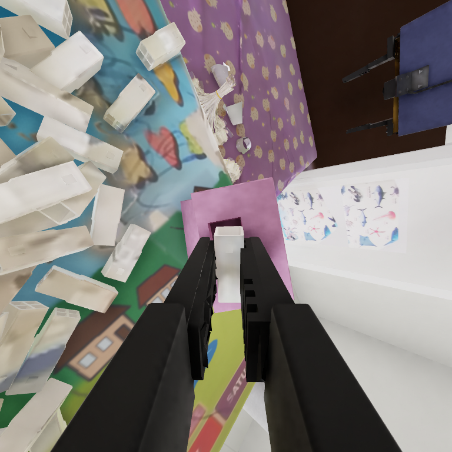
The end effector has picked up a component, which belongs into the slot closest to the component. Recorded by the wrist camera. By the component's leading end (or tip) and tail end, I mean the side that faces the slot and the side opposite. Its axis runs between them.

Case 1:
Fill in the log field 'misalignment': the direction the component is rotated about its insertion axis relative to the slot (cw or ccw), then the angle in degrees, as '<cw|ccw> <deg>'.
cw 10.0

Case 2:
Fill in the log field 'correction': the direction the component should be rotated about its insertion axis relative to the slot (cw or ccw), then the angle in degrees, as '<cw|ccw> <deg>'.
ccw 10.0

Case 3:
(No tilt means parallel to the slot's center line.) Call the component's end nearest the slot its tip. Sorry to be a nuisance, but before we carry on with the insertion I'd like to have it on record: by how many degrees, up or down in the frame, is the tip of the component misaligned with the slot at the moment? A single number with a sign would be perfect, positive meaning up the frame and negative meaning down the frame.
+14.7°

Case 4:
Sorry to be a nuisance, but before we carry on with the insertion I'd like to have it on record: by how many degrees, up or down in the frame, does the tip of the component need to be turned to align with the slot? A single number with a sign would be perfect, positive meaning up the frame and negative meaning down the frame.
-14.7°

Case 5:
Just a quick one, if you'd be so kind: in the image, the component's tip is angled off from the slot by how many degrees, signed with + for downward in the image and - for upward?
-14.7°
